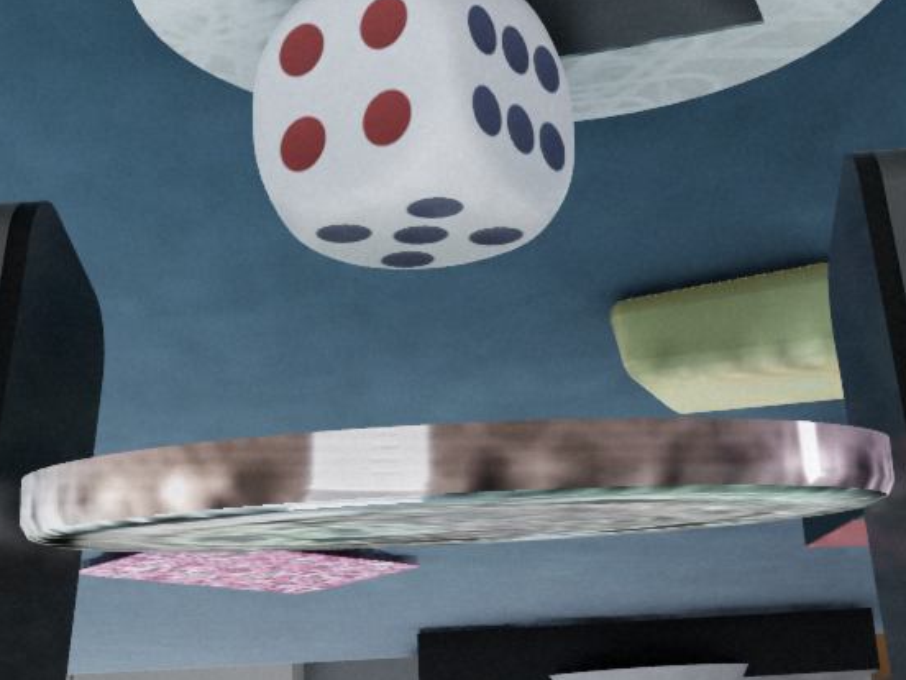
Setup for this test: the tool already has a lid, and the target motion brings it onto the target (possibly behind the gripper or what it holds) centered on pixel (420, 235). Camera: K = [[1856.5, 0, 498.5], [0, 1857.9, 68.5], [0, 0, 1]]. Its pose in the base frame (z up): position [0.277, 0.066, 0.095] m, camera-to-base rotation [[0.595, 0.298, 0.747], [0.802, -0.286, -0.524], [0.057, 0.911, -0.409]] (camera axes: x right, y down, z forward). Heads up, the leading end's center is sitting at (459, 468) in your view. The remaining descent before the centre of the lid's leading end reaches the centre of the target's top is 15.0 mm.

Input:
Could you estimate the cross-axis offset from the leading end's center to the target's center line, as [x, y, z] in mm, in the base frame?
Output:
[-6.7, 2.6, 0.0]
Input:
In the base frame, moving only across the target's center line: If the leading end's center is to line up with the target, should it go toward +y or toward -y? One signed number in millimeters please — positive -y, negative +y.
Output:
-2.6
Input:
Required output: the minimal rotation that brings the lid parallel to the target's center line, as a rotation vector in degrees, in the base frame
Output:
[-5, -6, 0]
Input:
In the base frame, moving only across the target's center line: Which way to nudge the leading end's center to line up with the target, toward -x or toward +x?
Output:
-x
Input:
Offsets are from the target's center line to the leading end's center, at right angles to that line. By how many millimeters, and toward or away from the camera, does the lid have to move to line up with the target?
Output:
6.9 mm toward the camera.
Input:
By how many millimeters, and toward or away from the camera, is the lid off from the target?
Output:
6.9 mm away from the camera.
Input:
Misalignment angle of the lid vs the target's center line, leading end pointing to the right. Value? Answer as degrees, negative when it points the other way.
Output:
0
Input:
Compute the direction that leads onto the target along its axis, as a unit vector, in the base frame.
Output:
[0.00, 0.00, -1.00]
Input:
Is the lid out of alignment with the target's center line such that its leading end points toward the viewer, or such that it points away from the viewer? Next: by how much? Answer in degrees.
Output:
Toward, 7°
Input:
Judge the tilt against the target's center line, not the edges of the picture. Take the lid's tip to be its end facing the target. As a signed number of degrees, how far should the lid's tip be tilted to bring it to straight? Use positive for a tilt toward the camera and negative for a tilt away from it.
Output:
-7°
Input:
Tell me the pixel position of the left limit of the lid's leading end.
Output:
(31, 488)
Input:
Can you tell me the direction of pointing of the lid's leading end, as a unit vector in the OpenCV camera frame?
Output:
[-0.05, -0.96, 0.29]
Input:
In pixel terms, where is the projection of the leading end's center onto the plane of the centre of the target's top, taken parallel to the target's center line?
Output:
(449, 265)
